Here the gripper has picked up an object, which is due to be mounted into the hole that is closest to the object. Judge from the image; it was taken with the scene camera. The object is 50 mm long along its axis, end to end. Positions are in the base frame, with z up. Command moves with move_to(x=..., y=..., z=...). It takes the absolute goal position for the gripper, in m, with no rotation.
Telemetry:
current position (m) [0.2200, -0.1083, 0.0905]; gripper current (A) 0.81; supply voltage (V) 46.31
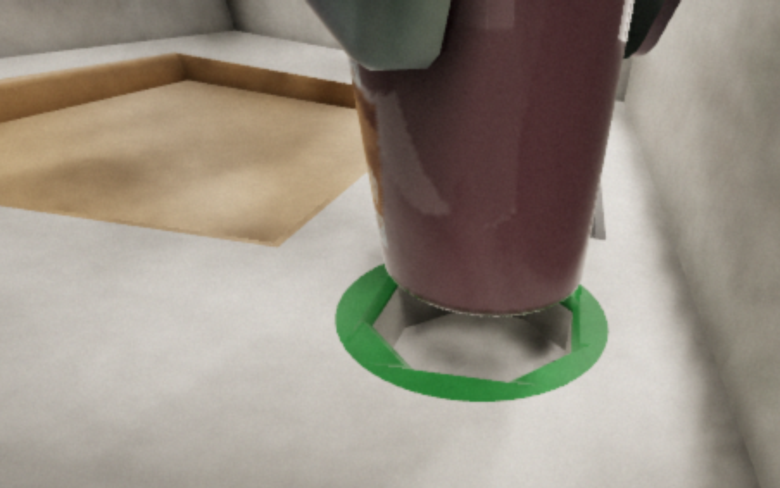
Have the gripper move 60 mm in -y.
move_to(x=0.2200, y=-0.1683, z=0.0905)
